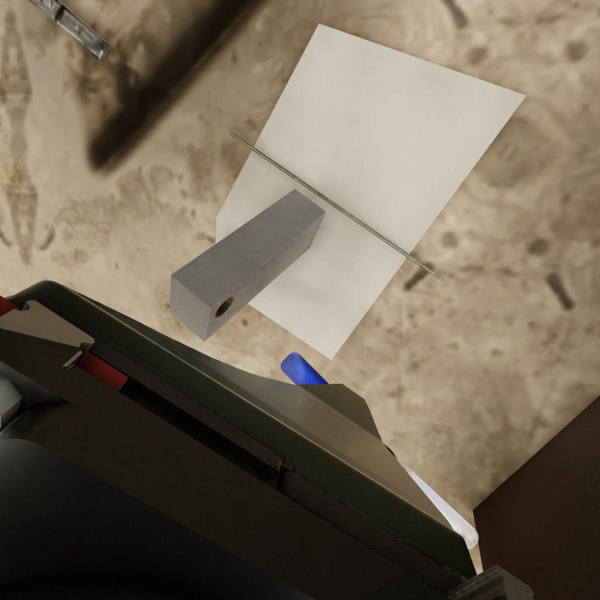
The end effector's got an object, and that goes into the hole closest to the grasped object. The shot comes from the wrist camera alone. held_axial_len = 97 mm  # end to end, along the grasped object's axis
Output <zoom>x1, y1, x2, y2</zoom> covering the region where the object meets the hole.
<zoom>160, 260, 320, 420</zoom>
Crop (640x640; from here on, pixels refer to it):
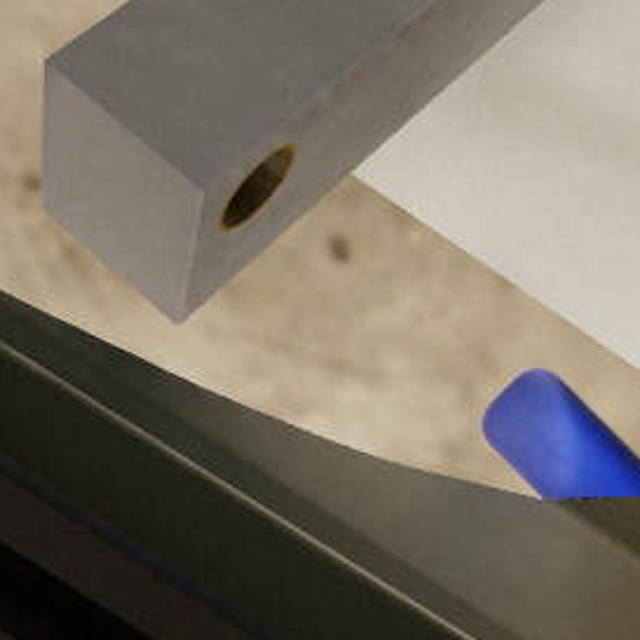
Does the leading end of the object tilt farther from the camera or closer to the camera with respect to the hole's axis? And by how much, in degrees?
0.0 degrees
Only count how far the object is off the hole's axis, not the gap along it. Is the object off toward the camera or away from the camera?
toward the camera
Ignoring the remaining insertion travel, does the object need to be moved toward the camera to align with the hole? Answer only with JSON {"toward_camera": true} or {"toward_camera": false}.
{"toward_camera": false}
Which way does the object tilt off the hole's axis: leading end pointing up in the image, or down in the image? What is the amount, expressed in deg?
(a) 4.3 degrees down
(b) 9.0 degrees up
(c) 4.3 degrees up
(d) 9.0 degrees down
c
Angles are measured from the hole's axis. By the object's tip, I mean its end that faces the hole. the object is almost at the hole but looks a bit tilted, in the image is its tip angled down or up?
its tip is angled up.
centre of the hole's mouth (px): [258, 188]
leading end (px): [502, 390]
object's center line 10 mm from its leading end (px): [573, 458]
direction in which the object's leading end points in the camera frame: [-0.73, -0.67, 0.16]
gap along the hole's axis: 34.5 mm
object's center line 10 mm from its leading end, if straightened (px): [578, 452]
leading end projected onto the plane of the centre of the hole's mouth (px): [252, 183]
